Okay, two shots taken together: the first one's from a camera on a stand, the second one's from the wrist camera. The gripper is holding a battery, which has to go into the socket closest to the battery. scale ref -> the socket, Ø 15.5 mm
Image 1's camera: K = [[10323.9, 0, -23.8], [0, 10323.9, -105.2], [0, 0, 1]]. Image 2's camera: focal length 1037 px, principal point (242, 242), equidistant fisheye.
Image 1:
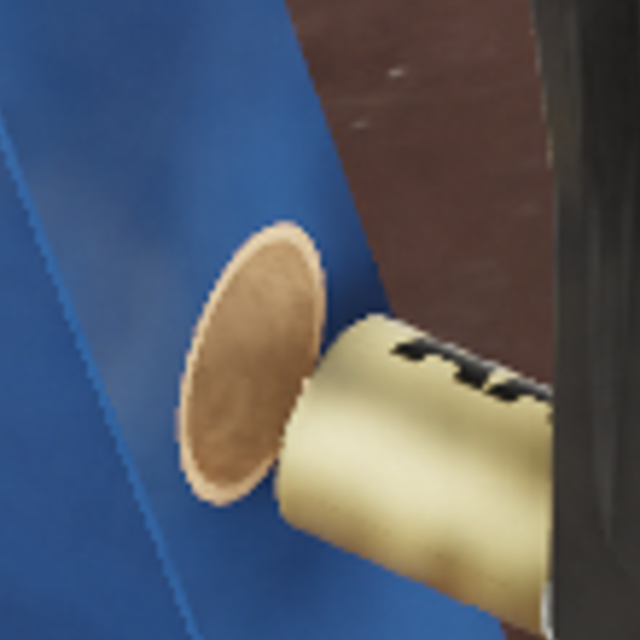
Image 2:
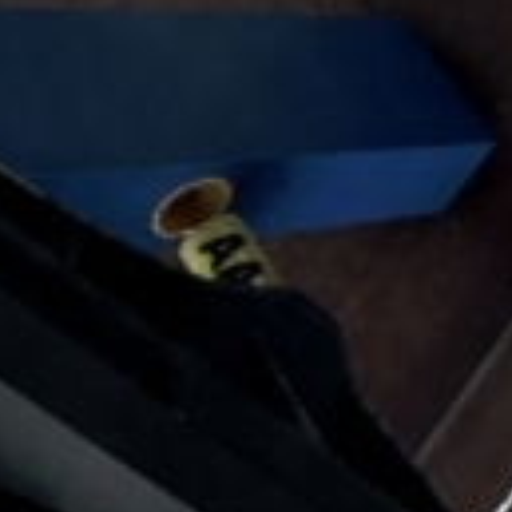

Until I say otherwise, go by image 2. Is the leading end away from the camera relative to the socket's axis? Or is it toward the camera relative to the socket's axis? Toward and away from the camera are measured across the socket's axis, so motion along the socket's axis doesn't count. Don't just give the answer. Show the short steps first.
Image 2: leading end at (208, 233), socket at (192, 208)
Image 1: leading end at (330, 417), socket at (252, 364)
Let g be the gap along the axis, d the offset away from image 2's camera, and s the offset to the right in image 2
s ≈ 0.2 mm
In image 2 it looks 5.9 mm out along the axis: 0.86 g + 0.5 d = 5.9
In image 1 it looks 1.8 mm across the axis (down is positive): 0.98 d - 0.19 s = 1.8
Solving: g = 5.8 mm, d = 1.9 mm
Answer: Away
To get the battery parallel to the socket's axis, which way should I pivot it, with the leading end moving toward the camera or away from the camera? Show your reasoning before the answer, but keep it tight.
If it were straight, the battery would be seen about 62° from end-on
It's seen about 69° from end-on
Its back end leans 69 - 62 = 7° away from the camera, so its leading end points toward the camera
Answer: Away
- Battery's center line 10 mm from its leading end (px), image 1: (473, 481)
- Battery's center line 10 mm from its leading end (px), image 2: (234, 273)
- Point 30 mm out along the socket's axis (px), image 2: (262, 329)
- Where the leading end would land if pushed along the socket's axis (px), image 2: (195, 212)
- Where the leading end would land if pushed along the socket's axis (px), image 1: (247, 393)
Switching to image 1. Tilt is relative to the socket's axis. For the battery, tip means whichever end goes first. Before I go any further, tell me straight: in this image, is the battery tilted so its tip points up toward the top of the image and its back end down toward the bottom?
Yes
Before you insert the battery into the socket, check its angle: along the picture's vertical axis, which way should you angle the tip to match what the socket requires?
Down
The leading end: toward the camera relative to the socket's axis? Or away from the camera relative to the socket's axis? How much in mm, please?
Away, 0.6 mm
